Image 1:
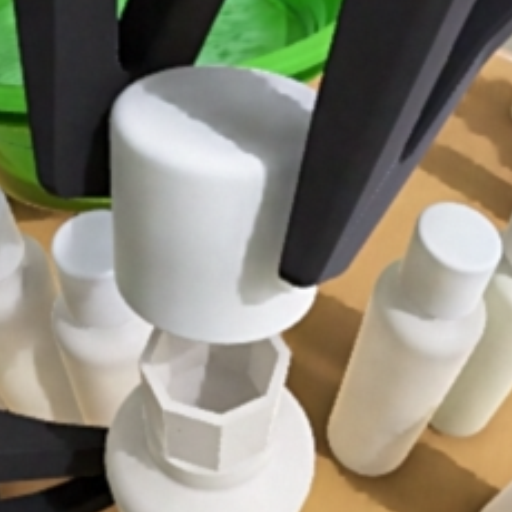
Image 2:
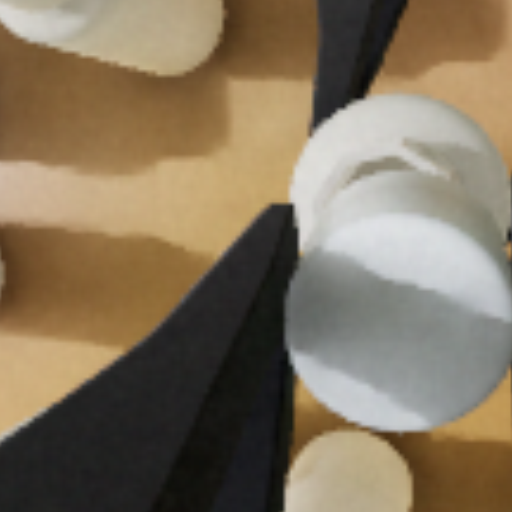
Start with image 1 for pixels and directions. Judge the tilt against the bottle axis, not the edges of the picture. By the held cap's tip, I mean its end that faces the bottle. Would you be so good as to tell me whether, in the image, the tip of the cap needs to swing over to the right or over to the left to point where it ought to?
It needs to swing 3° over to the right.

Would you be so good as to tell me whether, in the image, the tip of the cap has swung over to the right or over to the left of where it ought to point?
It has swung 3° over to the left.

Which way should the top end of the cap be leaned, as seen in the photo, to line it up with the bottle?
Left

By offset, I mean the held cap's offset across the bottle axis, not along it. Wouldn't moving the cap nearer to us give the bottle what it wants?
Yes

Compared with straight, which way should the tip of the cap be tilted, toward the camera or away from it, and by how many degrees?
Away from the camera, 10°

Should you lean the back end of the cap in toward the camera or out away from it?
toward
